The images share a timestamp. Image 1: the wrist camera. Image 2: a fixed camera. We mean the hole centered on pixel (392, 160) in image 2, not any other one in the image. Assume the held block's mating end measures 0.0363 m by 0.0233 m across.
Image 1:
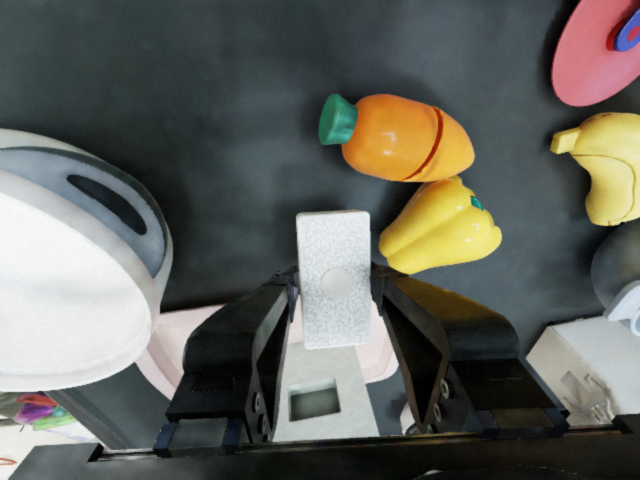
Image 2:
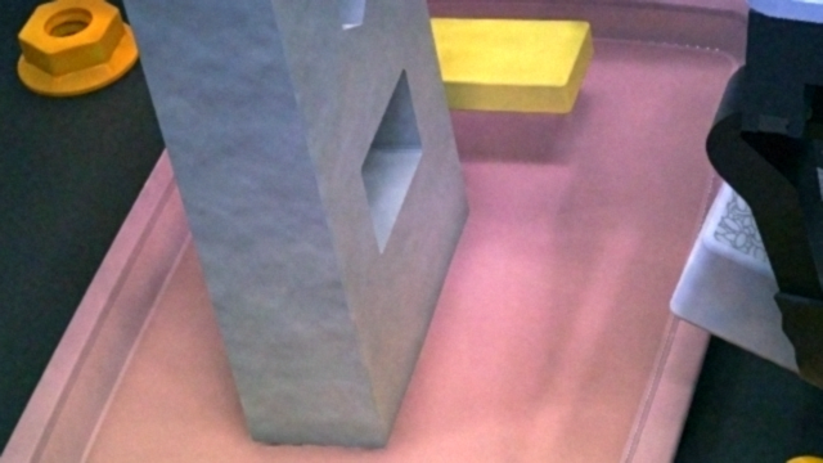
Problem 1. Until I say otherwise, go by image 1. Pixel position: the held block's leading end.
(335, 336)
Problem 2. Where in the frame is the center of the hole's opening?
(313, 398)
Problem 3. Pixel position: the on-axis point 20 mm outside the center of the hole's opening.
(310, 385)
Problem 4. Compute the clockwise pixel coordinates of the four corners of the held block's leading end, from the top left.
(303, 329), (359, 323), (371, 344), (305, 352)
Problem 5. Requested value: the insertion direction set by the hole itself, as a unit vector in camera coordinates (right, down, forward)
[0.07, 0.81, 0.59]
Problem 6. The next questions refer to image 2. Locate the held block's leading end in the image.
(705, 223)
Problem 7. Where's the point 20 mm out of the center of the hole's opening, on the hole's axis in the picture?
(480, 162)
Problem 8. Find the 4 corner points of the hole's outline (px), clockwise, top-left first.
(404, 65), (423, 151), (381, 257), (360, 169)
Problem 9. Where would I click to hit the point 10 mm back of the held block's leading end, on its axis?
(749, 243)
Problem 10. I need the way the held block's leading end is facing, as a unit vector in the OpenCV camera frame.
[-0.91, -0.41, 0.06]
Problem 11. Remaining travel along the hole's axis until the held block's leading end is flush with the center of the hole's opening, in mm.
72.5 mm
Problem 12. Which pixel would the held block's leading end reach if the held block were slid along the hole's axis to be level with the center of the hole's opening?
(370, 214)
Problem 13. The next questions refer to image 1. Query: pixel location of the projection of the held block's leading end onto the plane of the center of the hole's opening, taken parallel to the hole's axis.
(338, 394)
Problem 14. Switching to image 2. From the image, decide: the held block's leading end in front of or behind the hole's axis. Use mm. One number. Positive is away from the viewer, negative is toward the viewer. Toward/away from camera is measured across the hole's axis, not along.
-14.7
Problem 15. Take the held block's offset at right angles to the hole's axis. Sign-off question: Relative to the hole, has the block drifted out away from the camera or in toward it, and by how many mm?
In toward the camera, 14.7 mm
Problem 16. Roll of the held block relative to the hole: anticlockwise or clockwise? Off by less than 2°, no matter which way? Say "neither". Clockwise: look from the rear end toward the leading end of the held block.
neither
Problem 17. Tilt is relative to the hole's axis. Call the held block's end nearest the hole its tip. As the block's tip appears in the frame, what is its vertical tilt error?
Tip tilted up
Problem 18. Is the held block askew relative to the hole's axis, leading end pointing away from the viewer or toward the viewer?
toward
